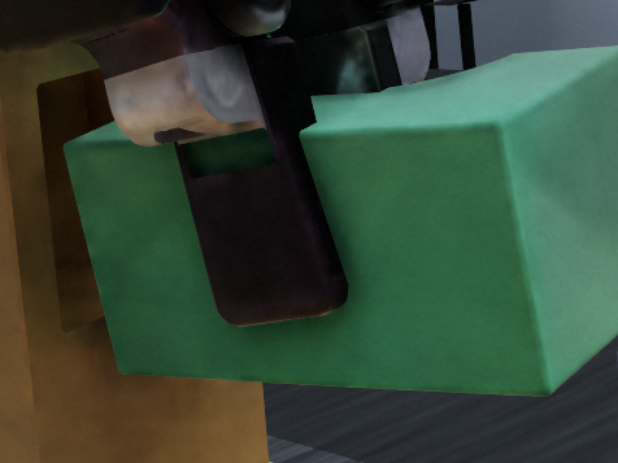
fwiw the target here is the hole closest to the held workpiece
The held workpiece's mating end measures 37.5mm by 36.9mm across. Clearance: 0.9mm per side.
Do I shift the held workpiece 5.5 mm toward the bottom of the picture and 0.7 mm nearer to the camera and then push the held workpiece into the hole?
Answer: Not yet. That move goes the wrong way. Tilt the held workpiece's tail end 5 degrees toward the bottom of the picture and 3 degrees further from the camera, pivoting on its leading end. Twist it 6 degrees clockwise, as seen from its tail end. Move the held workpiece 5.5 mm toward the top of the picture and 0.7 mm nearer to the camera. Then guide it straight in.
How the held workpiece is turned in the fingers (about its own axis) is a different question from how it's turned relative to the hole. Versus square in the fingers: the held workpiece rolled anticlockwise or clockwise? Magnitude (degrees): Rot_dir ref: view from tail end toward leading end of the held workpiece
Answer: 7 degrees anticlockwise
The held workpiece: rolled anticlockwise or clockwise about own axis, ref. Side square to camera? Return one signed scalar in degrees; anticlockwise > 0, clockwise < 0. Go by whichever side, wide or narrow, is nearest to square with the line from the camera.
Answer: 19
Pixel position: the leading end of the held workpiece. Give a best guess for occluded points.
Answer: [166, 220]
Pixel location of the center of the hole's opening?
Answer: [133, 182]
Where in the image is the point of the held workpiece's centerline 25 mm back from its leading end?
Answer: [293, 219]
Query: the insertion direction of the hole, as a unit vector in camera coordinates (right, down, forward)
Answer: [-0.83, -0.07, 0.55]
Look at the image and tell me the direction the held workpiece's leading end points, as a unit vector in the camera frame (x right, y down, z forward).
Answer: [-0.81, 0.02, 0.59]
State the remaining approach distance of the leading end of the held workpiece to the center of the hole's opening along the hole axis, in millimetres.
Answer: 6.8 mm
